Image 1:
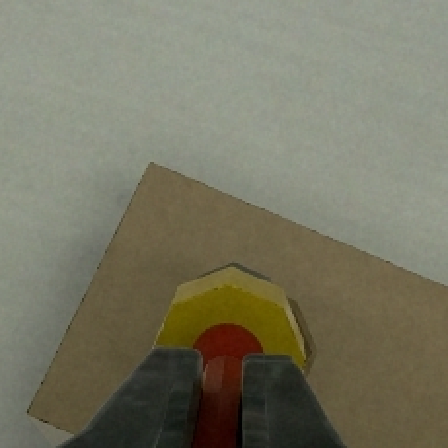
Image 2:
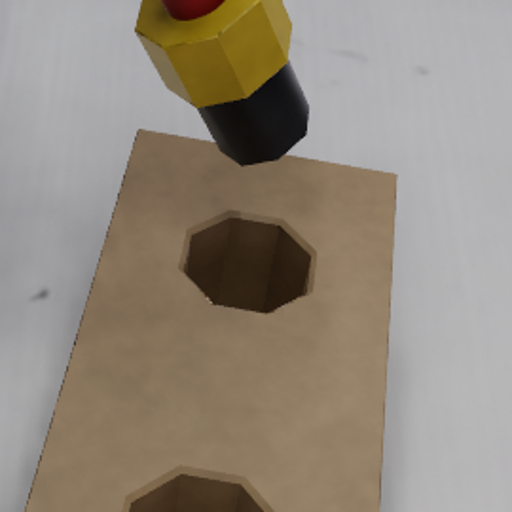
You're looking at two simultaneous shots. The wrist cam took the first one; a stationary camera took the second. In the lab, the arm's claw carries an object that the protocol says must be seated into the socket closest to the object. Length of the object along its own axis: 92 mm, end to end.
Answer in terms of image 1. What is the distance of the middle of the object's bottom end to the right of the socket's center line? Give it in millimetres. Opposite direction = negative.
-3.6
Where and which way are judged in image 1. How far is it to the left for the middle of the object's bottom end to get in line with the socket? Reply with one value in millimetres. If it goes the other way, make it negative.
-3.6
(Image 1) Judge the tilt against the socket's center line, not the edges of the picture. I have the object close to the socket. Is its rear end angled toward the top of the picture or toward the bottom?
Bottom
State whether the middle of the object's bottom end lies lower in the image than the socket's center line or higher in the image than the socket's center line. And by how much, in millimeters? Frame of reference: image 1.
higher, 0.2 mm
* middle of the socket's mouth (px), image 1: (245, 349)
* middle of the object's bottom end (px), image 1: (233, 311)
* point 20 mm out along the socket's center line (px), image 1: (251, 325)
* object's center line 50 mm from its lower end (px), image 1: (221, 403)
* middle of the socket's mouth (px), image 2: (248, 260)
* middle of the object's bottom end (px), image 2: (265, 130)
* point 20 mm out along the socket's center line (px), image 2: (262, 182)
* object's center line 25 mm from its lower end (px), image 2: (211, 20)
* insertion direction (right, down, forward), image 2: [-0.11, 0.63, 0.77]
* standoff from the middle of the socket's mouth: 29.1 mm
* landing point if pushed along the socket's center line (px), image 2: (244, 246)
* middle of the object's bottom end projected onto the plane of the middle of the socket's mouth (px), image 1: (226, 348)
